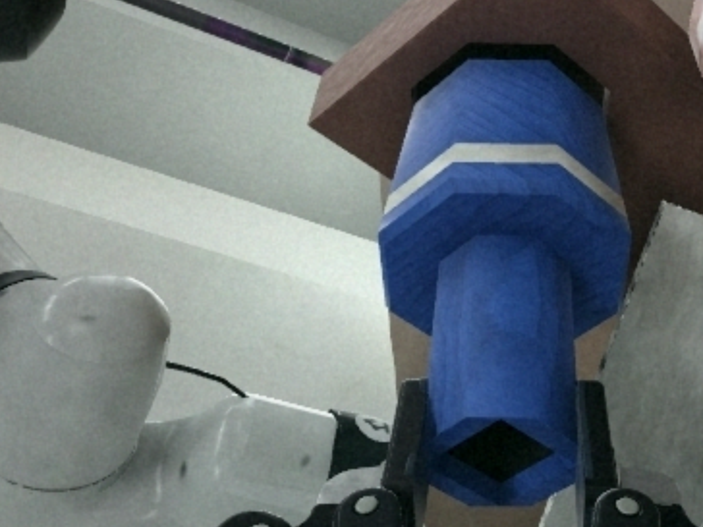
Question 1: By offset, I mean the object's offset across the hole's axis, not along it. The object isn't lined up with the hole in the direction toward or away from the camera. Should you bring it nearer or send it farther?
Nearer

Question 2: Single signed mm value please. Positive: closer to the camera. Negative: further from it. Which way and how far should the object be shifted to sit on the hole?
3.3

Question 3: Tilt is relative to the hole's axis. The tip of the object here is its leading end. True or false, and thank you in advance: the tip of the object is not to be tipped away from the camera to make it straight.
True
